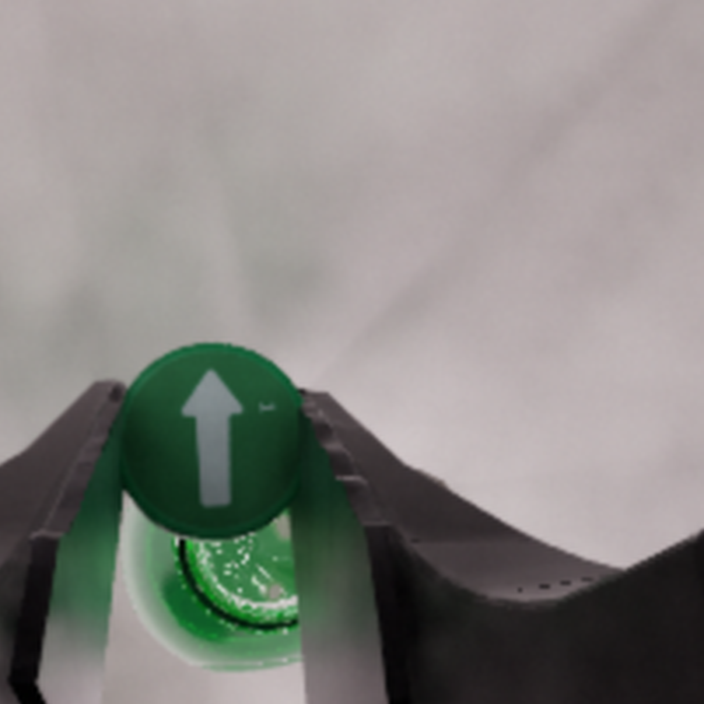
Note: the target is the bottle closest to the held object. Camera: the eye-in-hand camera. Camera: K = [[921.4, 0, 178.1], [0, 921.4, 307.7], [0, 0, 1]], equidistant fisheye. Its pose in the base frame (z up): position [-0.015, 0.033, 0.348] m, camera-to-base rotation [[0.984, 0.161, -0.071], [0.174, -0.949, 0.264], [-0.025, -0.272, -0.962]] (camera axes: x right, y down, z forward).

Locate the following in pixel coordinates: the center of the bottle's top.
x=272, y=539

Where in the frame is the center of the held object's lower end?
x=211, y=448

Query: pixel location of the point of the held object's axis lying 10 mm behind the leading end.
x=212, y=441

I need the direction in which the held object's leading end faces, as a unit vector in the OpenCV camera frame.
[0.01, 0.26, 0.97]

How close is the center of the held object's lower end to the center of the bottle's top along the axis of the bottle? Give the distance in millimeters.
Can't tell exactly from nearly end-on: probably 0 to 10 mm. A look from the side would help.

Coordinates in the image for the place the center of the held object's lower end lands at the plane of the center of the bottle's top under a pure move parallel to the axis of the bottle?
x=210, y=449

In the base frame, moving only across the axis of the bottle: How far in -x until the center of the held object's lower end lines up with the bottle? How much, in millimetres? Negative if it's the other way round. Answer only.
-12.1

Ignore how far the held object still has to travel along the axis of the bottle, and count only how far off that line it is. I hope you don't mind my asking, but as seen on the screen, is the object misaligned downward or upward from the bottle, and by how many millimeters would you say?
Upward, 14.5 mm

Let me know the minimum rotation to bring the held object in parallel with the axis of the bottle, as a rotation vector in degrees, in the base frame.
[0, -1, 0]

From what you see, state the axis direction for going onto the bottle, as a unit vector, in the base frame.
[0.00, 0.00, -1.00]

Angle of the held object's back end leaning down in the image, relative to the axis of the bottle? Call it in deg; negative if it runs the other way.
+1

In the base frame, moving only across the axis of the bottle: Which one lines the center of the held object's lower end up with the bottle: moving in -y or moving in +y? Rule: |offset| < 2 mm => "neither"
-y

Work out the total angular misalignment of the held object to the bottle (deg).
1°
